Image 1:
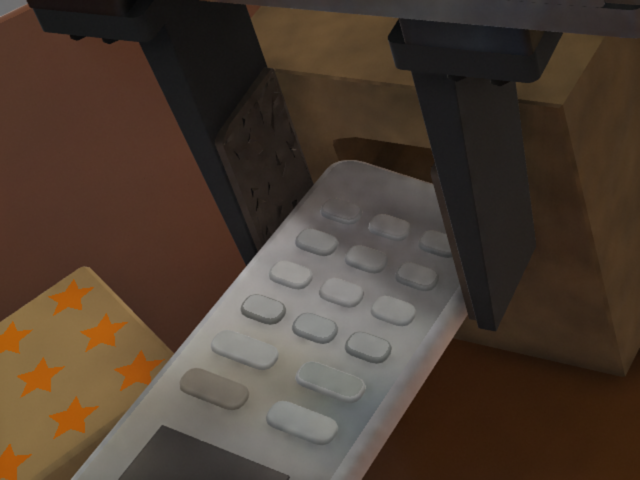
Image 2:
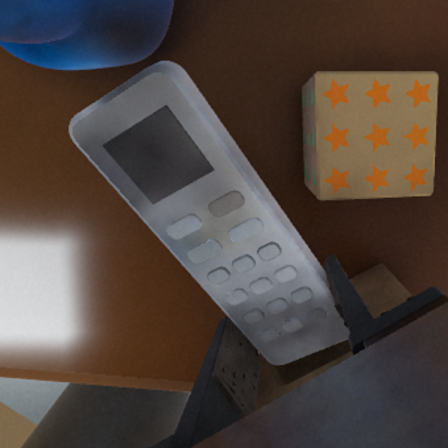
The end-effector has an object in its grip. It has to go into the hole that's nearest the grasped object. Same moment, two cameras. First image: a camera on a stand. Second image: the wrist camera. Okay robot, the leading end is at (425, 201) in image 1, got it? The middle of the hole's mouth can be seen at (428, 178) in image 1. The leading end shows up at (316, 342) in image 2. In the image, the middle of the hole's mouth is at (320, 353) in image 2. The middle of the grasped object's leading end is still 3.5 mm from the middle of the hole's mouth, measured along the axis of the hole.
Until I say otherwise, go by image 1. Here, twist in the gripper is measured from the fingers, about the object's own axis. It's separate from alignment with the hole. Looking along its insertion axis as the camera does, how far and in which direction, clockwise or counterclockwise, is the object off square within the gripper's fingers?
It's 12° clockwise off square in the fingers.
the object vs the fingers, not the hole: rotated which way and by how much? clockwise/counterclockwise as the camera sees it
clockwise, 12°
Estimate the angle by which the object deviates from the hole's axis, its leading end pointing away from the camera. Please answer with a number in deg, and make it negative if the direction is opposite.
+13
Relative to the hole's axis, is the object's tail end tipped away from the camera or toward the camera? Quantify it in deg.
Toward, 13°
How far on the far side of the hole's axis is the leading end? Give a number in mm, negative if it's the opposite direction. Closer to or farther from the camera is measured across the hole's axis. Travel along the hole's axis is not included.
+4
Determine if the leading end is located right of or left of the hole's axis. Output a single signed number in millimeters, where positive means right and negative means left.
+2
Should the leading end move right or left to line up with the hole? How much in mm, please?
Left, 2 mm
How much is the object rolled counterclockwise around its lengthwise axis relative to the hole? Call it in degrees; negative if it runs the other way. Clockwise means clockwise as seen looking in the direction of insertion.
-15
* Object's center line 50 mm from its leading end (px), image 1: (332, 327)
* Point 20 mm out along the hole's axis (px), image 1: (389, 237)
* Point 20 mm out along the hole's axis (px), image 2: (301, 319)
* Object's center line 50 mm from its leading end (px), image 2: (258, 268)
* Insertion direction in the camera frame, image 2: [0.43, 0.86, 0.26]
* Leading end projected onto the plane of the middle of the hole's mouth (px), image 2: (319, 348)
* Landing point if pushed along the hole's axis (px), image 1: (431, 191)
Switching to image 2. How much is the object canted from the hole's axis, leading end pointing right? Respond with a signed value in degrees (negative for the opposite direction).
+7
